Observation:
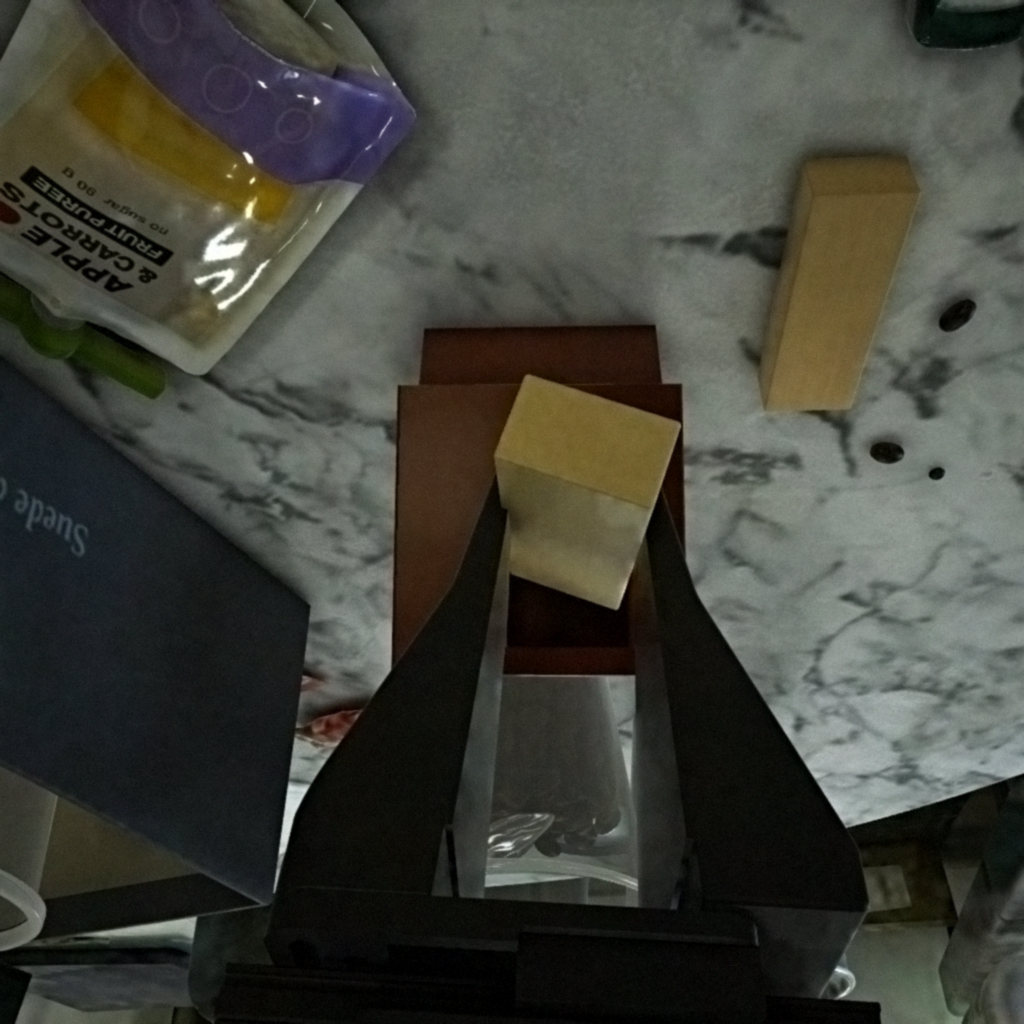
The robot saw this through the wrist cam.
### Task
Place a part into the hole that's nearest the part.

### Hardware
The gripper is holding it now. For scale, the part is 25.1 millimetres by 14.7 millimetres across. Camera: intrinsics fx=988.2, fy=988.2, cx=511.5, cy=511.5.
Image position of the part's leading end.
(573, 562)

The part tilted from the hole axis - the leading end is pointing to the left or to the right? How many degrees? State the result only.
left, 0.3°

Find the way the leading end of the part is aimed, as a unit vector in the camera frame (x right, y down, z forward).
[0.03, 0.30, 0.95]

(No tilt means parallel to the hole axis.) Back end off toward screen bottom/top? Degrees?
Toward screen top, 8.9°

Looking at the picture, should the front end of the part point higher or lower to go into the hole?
higher

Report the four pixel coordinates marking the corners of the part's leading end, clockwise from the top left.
(531, 514), (638, 550), (617, 611), (509, 574)

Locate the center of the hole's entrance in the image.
(569, 601)

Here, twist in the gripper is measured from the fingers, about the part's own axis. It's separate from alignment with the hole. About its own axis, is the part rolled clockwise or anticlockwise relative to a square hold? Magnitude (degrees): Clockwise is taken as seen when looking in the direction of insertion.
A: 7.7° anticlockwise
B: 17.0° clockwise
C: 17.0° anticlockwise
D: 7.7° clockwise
B

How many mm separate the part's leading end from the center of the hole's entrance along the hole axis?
Unclear when looking along the axis: probably 0 to 21 mm. A look from the side would settle it.

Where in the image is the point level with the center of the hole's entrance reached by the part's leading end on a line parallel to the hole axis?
(573, 564)

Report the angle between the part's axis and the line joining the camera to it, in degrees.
14.5°

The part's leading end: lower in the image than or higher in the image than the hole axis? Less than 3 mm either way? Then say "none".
higher

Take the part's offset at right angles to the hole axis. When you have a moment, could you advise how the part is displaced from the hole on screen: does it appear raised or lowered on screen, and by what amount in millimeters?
Raised, 8 mm

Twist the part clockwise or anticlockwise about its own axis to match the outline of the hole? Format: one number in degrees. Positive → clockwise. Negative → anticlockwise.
-19.3

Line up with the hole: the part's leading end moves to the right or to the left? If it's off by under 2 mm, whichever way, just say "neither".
neither

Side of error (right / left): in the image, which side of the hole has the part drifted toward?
Right

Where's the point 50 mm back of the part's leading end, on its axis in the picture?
(582, 490)
